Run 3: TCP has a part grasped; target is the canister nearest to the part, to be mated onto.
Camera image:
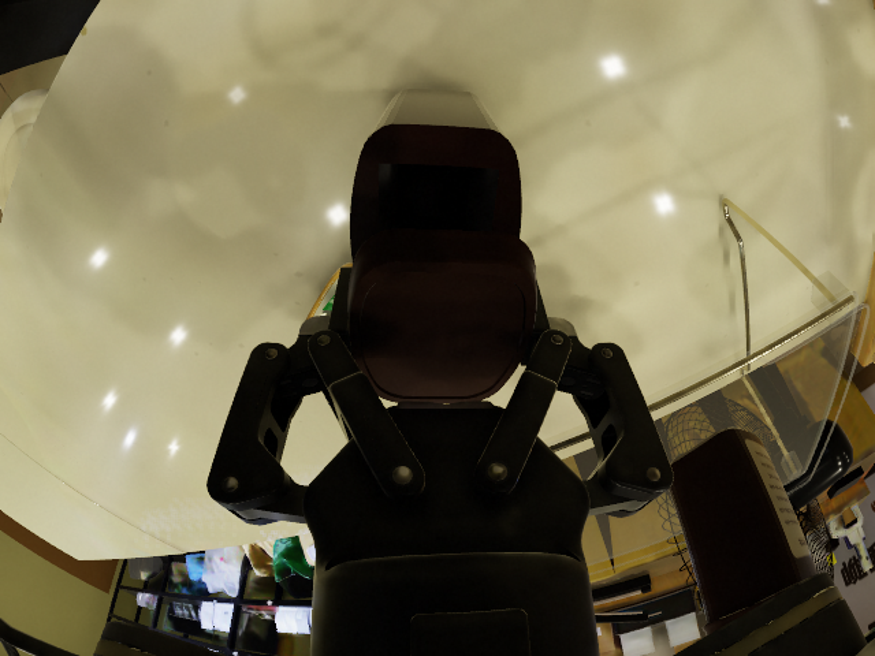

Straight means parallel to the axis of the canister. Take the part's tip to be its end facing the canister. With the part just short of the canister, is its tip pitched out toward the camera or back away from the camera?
Out toward the camera

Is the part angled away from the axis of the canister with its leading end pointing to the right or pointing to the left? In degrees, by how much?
Left, 1°

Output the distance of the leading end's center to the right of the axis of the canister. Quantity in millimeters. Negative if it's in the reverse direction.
1

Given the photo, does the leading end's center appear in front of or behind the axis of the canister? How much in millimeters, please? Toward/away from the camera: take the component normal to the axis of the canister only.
Behind, 29 mm

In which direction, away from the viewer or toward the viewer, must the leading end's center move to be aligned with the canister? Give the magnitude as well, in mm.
Toward, 29 mm
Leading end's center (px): (439, 323)
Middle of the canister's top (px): (434, 243)
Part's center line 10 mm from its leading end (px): (440, 344)
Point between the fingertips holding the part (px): (436, 272)
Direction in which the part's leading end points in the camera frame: [-0.03, -0.81, 0.59]
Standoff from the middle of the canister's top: 13 mm
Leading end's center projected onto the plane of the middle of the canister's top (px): (438, 303)
